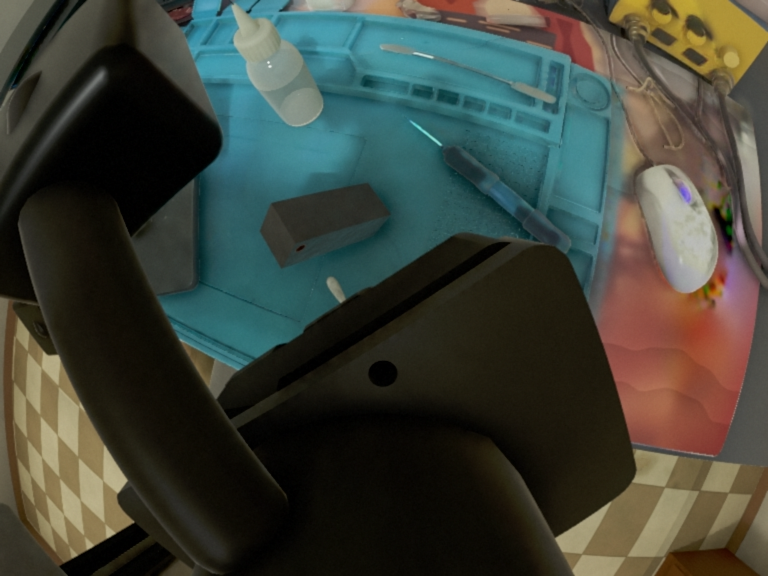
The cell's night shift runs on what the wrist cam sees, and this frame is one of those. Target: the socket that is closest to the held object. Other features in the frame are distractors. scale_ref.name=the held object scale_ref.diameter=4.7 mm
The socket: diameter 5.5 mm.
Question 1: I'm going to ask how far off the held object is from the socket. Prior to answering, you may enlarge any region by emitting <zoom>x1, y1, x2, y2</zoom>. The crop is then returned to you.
<zoom>250, 180, 390, 320</zoom>
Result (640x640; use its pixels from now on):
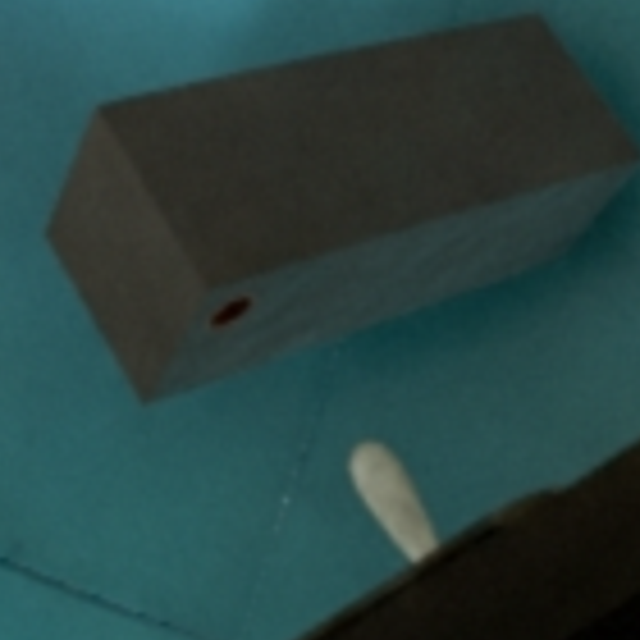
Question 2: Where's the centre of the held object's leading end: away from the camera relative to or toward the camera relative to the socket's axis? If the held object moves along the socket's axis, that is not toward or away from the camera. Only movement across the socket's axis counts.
toward
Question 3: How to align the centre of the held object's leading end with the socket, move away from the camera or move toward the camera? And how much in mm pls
away, 12.6 mm
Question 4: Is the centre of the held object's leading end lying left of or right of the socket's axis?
right
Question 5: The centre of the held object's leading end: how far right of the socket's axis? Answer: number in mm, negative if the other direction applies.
+4.0
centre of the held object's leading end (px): (360, 445)
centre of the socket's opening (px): (231, 312)
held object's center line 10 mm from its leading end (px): (411, 530)
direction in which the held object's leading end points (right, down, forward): [-0.53, -0.84, 0.15]
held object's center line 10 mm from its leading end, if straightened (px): (414, 528)
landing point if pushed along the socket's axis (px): (240, 254)
